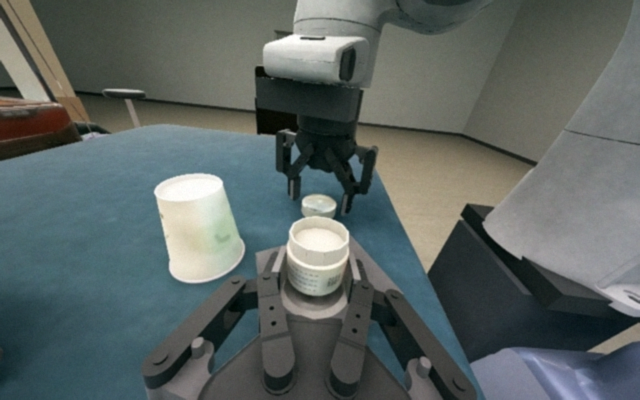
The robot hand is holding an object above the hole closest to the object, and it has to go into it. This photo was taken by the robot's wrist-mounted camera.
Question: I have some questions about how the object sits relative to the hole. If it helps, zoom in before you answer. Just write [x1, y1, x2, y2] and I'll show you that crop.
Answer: [240, 170, 400, 330]
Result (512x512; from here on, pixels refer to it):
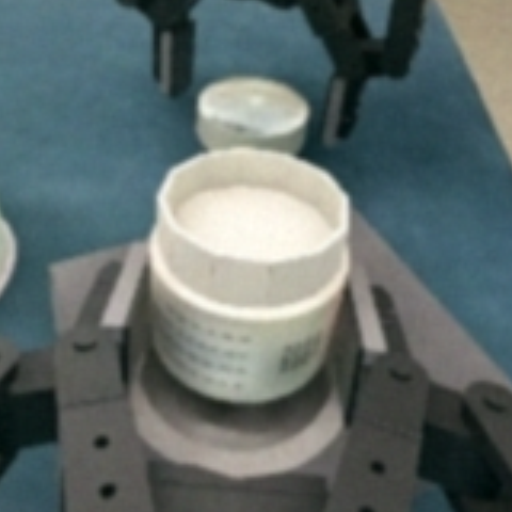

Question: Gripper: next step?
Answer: Tilt the object's top 6 deg towards the camera, pivoting on its lower end. Move the object 6 mm towards the camera. Then guide it straight in.
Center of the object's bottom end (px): (240, 328)
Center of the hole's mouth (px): (237, 352)
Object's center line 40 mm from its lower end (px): (253, 211)
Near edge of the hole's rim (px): (224, 450)
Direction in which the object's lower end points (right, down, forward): [-0.09, 0.90, 0.43]
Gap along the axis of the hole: 3 mm
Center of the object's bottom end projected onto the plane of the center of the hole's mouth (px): (239, 335)
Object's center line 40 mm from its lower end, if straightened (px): (254, 221)
